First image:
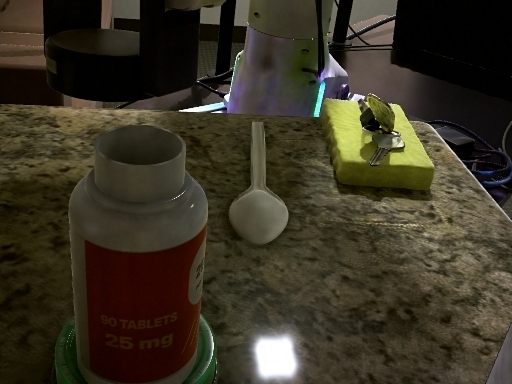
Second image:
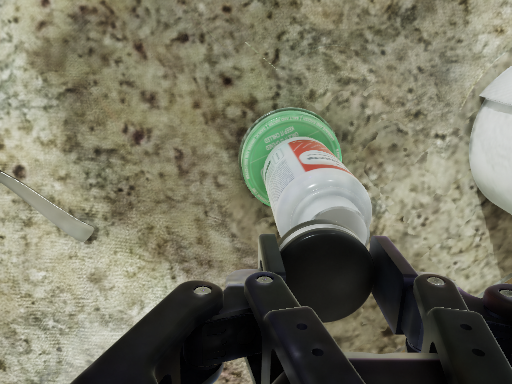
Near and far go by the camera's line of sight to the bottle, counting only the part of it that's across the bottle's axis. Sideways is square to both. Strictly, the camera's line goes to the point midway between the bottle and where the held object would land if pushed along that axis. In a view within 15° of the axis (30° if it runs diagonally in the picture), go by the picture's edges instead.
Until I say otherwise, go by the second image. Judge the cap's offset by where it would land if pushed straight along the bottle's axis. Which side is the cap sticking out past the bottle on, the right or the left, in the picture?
left

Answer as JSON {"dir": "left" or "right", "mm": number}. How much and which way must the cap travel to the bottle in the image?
{"dir": "right", "mm": 12.0}

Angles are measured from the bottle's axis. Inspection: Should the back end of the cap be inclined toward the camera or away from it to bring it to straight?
The back end should be inclined 5° away from the camera.
